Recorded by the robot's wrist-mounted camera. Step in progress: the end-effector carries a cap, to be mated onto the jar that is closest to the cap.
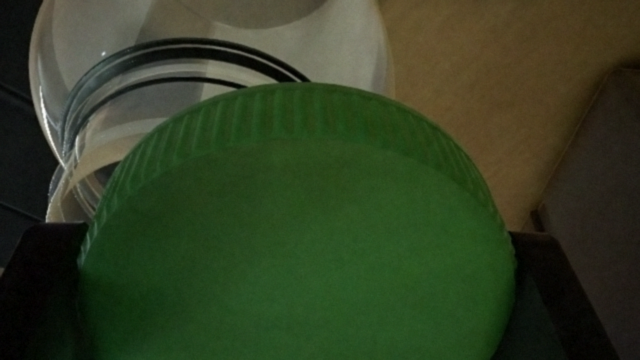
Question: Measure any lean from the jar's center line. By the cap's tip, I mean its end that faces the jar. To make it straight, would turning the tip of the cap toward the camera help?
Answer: Yes

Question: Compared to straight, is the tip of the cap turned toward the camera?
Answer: No

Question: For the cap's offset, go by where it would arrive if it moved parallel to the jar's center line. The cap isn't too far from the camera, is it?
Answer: No, it isn't.

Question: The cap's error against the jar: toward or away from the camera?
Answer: Toward

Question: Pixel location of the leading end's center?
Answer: (299, 265)

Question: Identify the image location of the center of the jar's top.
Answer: (194, 252)

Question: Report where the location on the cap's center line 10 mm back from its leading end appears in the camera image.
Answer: (300, 315)

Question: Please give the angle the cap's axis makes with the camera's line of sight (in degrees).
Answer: 42 degrees

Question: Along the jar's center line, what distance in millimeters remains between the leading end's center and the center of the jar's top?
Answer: 9 mm

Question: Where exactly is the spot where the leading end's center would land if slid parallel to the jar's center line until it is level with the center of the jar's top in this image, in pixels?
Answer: (298, 222)

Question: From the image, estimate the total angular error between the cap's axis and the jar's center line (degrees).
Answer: 11 degrees
